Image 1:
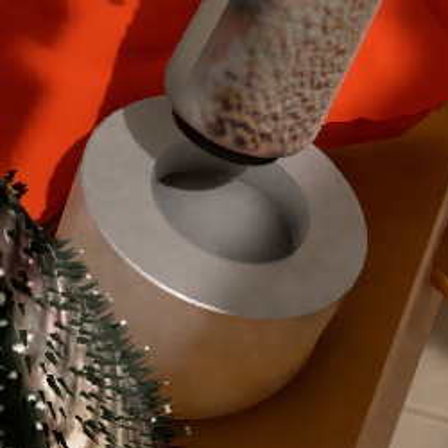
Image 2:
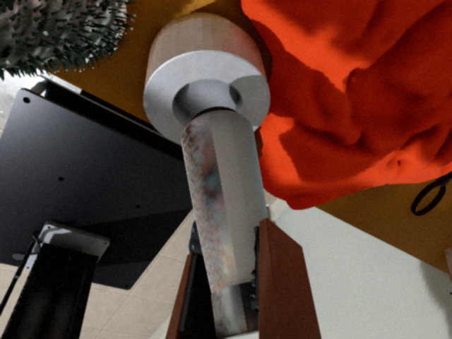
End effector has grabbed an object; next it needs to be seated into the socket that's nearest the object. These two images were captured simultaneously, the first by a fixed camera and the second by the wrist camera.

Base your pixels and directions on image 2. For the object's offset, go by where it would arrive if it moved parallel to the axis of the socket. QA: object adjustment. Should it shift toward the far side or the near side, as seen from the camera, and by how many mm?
Far side, 8.6 mm
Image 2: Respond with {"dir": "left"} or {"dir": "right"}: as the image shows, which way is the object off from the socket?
{"dir": "right"}
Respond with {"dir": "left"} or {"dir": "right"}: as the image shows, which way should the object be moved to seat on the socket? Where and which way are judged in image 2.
{"dir": "left"}
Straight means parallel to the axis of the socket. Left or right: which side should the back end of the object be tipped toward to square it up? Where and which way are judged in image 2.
Left
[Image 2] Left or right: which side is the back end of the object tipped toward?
Right
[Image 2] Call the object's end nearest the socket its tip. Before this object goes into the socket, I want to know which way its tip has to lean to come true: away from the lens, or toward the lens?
Away from the lens
